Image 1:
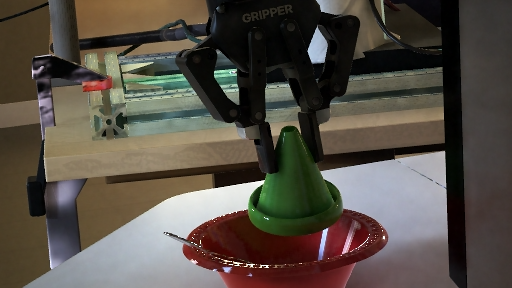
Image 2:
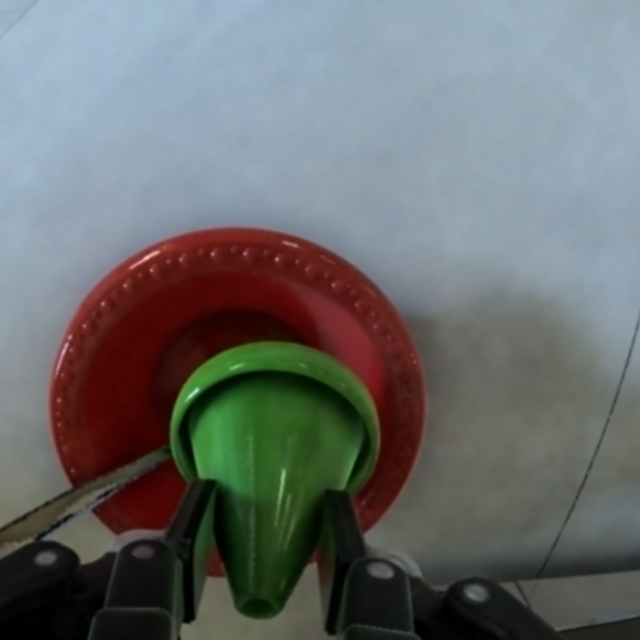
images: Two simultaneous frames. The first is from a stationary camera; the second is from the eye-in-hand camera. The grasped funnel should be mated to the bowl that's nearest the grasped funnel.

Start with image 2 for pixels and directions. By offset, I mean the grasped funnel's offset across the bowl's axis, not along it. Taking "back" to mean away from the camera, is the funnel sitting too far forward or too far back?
too far forward
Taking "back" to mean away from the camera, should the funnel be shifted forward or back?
back
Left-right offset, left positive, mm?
-14.4 mm
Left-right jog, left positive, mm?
14.4 mm
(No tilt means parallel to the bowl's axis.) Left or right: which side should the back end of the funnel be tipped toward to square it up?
Right
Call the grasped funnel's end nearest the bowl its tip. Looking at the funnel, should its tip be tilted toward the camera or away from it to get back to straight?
away
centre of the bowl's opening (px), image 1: (284, 234)
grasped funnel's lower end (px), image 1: (295, 212)
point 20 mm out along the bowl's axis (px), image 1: (283, 208)
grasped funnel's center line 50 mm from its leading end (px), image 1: (291, 153)
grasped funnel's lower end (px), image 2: (275, 431)
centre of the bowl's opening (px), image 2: (235, 438)
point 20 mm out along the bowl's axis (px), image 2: (234, 465)
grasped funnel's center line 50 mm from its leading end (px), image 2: (265, 546)
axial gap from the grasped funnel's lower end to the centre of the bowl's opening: 12.0 mm
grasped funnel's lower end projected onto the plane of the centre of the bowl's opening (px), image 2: (273, 417)
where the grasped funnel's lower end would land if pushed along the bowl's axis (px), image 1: (296, 227)
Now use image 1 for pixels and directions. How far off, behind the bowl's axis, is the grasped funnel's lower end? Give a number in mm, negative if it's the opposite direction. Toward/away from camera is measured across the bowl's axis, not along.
13.8
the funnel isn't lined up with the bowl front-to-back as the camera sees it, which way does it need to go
forward, toward the camera
